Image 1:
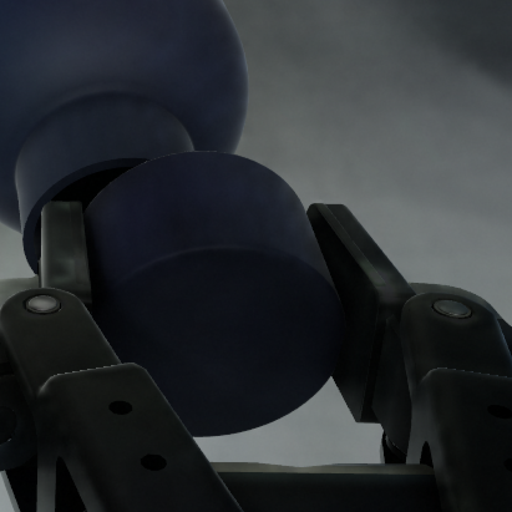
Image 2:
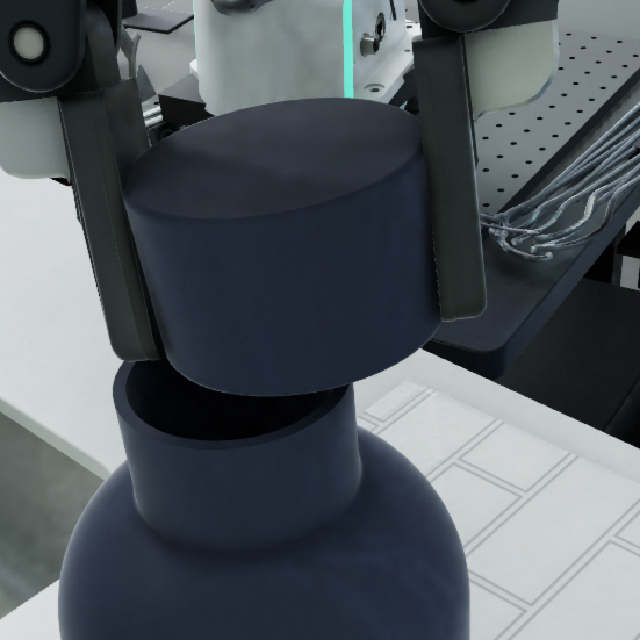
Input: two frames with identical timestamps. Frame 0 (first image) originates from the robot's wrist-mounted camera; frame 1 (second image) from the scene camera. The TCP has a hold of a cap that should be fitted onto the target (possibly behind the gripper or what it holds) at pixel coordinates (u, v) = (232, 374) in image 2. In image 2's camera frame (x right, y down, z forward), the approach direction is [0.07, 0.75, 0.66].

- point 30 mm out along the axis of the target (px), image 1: (146, 358)
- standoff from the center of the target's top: 7.0 mm
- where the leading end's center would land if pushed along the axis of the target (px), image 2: (308, 359)
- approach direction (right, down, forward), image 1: [-0.08, -0.61, 0.79]
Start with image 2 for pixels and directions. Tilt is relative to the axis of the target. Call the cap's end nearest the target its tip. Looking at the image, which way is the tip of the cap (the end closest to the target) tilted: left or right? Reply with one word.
right
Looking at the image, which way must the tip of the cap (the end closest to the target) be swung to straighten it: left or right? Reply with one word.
left
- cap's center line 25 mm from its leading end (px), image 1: (210, 345)
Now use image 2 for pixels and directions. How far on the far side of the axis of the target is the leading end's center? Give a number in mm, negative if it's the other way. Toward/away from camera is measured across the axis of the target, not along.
1.5
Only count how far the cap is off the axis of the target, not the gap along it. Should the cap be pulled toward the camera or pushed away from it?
pulled
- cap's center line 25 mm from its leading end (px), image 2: (274, 161)
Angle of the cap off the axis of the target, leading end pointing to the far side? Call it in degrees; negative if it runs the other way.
-4
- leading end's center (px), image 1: (189, 246)
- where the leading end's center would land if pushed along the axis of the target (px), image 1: (181, 221)
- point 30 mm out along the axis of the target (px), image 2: (204, 193)
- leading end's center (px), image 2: (304, 320)
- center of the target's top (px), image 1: (119, 235)
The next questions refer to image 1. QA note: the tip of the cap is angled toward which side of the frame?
Right
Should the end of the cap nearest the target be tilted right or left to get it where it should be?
left
